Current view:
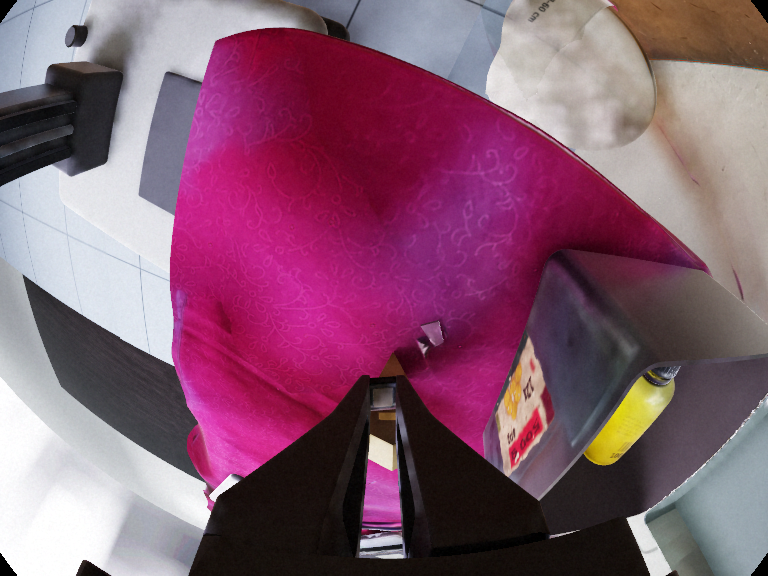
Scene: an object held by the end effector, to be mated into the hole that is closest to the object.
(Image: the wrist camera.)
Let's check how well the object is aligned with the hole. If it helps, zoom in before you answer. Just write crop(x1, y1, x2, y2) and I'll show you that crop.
crop(340, 340, 440, 440)
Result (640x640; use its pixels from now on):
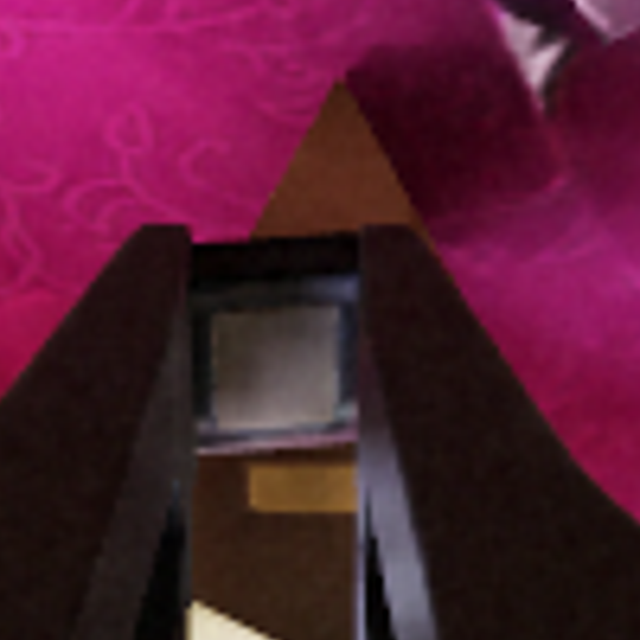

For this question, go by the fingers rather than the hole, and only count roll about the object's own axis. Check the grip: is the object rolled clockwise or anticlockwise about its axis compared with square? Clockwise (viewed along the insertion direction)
Anticlockwise

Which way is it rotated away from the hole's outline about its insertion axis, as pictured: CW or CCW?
CCW

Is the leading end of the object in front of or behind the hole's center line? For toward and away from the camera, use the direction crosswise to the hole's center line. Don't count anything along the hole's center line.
In front

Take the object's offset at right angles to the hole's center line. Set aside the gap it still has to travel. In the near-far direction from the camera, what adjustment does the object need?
Move it farther from the camera.

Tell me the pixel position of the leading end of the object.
(274, 433)

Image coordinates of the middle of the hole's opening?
(339, 488)

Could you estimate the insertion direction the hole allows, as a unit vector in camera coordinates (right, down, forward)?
[0.01, 0.86, 0.52]

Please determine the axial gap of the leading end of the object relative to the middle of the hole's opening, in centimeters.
0.89

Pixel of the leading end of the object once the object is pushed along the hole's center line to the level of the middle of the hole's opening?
(275, 516)
